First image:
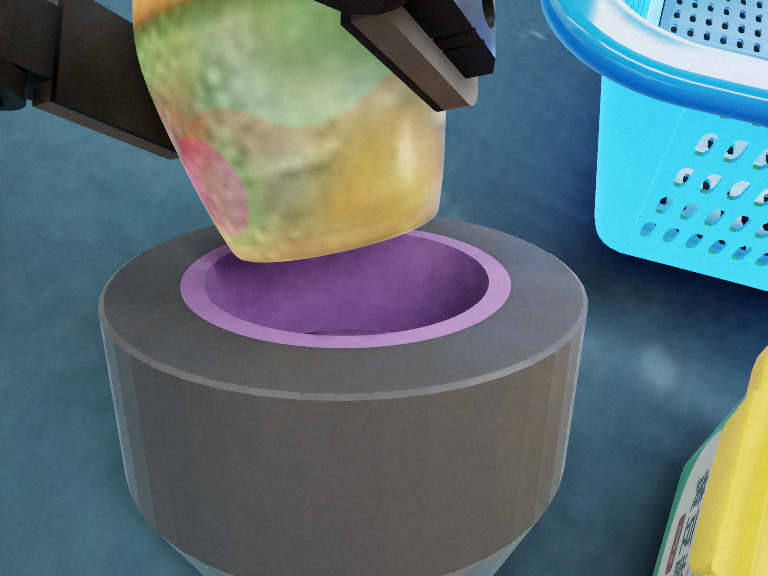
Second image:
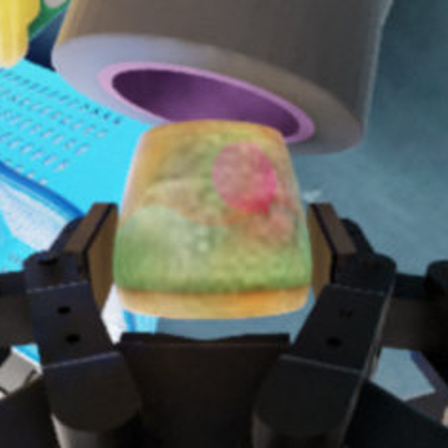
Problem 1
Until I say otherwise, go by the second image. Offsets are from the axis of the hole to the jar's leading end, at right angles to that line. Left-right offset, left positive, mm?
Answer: -4.1 mm

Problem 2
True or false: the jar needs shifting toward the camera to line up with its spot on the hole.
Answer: True

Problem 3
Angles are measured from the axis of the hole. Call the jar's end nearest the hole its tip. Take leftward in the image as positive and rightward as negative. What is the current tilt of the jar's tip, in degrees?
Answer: 14°
